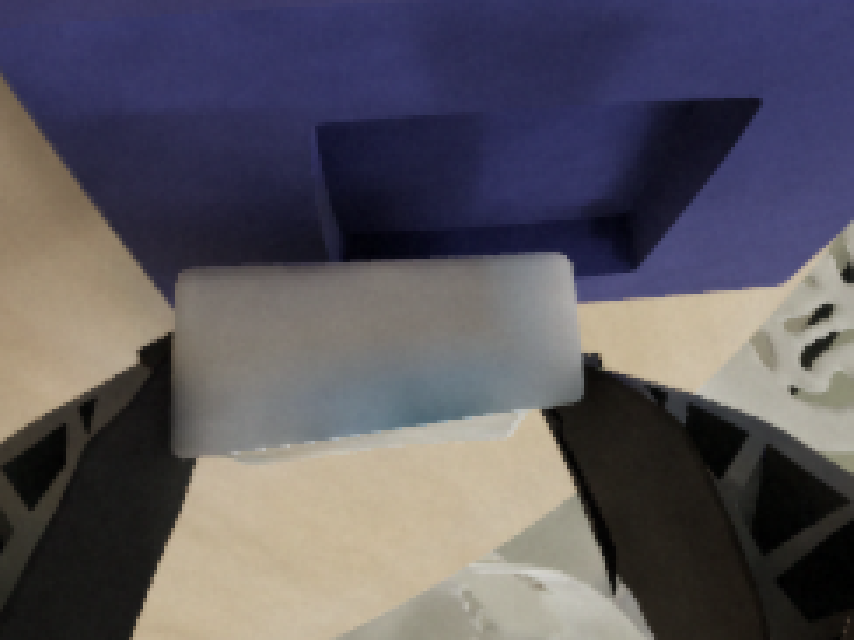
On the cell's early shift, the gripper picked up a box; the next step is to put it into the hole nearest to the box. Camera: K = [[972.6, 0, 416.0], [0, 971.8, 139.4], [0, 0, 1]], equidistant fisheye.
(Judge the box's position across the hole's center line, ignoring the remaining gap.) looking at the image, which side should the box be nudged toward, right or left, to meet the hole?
right

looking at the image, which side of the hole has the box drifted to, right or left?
left

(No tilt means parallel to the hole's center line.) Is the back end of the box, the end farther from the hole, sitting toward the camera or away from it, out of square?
Away from it

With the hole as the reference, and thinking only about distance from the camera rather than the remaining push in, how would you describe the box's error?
Further from the camera than the target

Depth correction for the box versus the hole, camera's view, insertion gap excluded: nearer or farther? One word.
nearer

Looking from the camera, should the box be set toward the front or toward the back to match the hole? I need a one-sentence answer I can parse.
It should be set toward the front.
